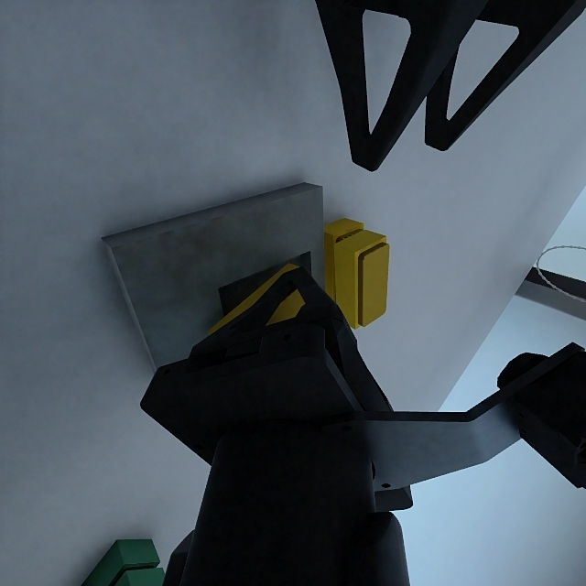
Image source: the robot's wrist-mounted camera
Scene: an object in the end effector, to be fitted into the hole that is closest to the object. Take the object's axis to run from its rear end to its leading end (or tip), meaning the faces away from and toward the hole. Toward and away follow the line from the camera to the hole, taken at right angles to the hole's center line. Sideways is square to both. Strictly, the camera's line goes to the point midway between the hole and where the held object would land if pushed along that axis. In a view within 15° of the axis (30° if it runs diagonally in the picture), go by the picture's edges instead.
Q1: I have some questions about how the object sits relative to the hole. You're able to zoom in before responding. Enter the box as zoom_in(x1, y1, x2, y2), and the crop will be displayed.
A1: zoom_in(160, 240, 360, 440)
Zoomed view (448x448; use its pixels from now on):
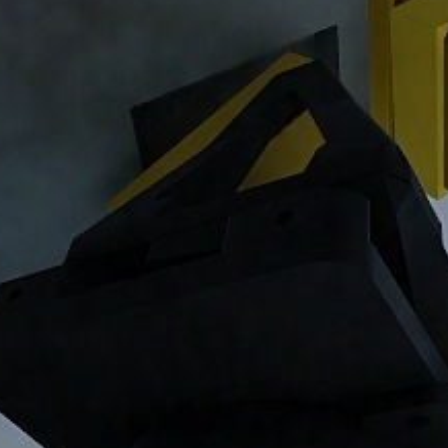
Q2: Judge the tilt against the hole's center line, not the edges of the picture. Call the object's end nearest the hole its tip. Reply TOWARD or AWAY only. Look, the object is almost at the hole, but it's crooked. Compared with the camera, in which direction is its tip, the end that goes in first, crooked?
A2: AWAY
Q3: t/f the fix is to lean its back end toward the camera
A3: false
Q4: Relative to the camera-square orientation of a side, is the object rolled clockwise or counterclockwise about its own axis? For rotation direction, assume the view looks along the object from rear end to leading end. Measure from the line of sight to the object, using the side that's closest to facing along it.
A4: Clockwise
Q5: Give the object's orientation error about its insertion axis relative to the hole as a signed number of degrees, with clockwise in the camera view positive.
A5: -20°
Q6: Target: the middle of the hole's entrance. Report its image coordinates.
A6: (249, 119)
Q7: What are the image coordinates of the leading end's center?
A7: (230, 165)
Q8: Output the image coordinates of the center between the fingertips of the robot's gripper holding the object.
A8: (328, 118)
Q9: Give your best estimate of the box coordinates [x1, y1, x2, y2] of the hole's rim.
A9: [129, 23, 342, 223]
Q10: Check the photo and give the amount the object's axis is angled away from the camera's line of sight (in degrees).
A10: 34°
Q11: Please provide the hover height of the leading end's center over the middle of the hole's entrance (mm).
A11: 6.6 mm
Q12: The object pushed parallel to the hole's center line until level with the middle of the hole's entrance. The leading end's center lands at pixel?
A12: (216, 156)
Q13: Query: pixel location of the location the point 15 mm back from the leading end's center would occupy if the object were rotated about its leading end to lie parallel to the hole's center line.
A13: (262, 189)
